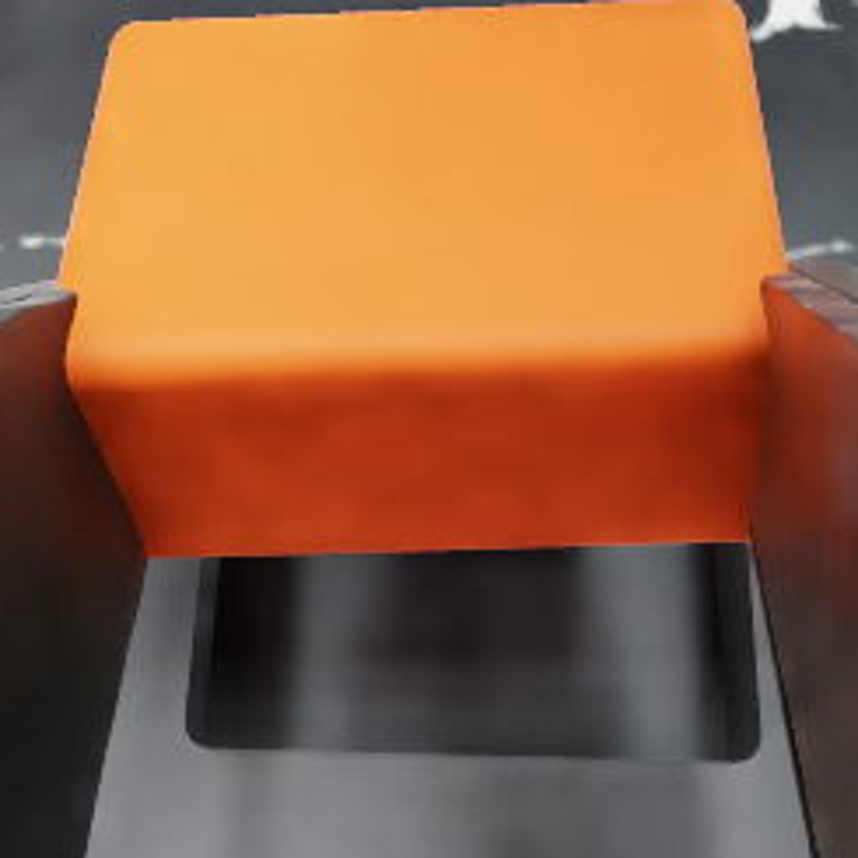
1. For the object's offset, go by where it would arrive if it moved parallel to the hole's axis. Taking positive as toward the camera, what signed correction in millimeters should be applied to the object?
+6 mm

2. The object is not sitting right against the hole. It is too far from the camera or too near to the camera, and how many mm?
Too far from the camera, by 6 mm.

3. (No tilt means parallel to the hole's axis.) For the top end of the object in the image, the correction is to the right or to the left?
right

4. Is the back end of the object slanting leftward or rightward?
It slants leftward.

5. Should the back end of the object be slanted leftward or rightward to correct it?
It should be slanted rightward.

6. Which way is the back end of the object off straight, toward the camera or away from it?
Away from the camera, by 11°.

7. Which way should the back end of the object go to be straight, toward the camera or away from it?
Toward the camera, by 11°.

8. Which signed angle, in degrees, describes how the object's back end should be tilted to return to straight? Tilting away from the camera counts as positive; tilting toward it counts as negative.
-11°

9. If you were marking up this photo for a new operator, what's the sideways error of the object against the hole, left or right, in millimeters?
Left, 4 mm

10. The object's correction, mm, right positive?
4 mm

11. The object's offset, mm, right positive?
-4 mm
